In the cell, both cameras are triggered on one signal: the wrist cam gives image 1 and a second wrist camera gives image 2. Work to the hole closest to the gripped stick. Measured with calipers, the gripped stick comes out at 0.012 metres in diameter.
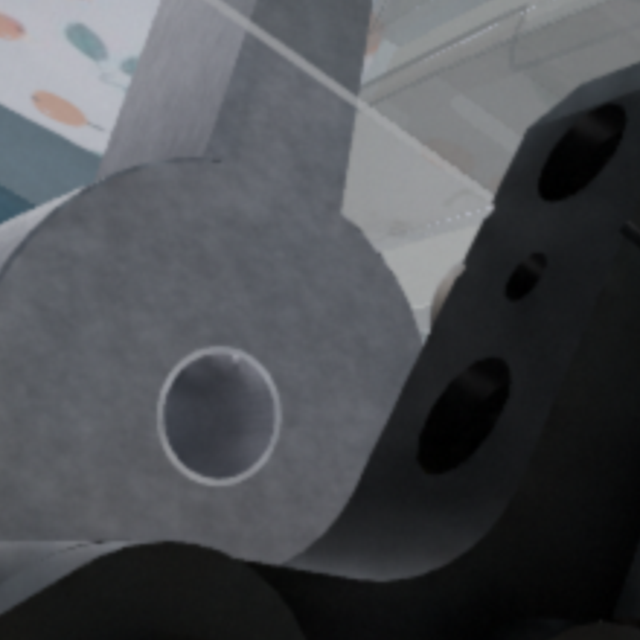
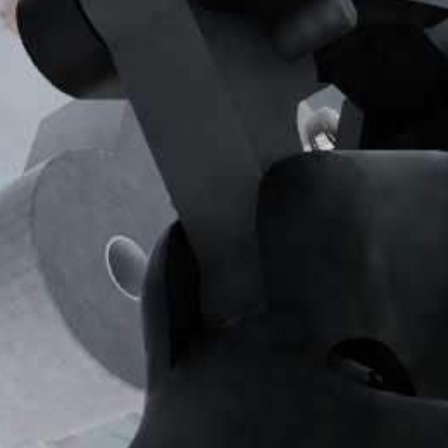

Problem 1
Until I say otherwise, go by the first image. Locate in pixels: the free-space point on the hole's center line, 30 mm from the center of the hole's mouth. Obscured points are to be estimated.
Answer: (376, 395)
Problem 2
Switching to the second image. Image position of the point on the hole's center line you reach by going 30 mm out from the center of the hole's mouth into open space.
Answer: (245, 211)
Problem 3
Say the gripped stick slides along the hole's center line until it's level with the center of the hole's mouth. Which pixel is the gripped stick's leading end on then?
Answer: (119, 249)
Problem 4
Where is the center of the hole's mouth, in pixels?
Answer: (130, 268)
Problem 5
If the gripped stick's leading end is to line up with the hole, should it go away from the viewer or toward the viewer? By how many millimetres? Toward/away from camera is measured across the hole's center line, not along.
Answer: Away, 0.4 mm
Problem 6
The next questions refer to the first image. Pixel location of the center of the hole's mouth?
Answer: (220, 415)
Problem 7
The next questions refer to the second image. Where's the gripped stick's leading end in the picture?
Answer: (319, 148)
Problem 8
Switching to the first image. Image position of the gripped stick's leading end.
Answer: (482, 335)
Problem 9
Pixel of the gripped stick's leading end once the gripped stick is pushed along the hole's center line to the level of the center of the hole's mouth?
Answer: (195, 383)
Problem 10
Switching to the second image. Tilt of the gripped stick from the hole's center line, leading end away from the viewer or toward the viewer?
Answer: Toward
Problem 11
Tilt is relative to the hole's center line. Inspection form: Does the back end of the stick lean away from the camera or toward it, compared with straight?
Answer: The back end leans 7° away from the camera.
